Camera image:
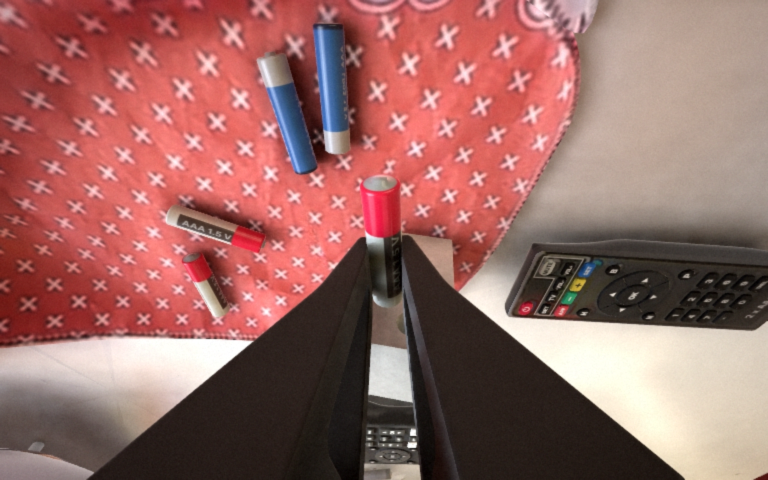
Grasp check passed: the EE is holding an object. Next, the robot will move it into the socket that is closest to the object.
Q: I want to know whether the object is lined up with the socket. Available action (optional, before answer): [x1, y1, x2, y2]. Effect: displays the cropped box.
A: [300, 200, 460, 360]
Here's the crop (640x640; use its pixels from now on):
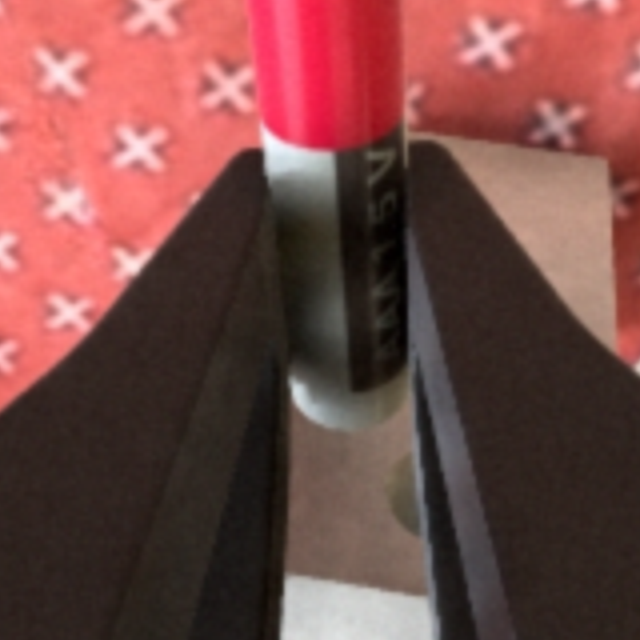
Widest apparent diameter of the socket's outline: 126 px
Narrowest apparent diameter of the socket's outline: 99 px
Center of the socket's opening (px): (447, 494)
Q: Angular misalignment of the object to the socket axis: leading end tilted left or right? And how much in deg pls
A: 7° right
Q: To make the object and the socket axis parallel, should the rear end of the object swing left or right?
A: Right
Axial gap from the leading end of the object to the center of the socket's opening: 12 mm
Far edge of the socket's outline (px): (453, 446)
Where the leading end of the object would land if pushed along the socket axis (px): (341, 478)
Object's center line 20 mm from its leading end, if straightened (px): (373, 202)
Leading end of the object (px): (352, 386)
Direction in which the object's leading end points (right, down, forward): [0.05, 0.78, 0.63]
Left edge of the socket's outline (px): (386, 483)
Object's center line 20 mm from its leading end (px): (339, 208)
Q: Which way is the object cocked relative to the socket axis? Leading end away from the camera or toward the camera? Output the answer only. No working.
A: Away
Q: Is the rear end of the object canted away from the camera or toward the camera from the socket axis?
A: Toward
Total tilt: 8°
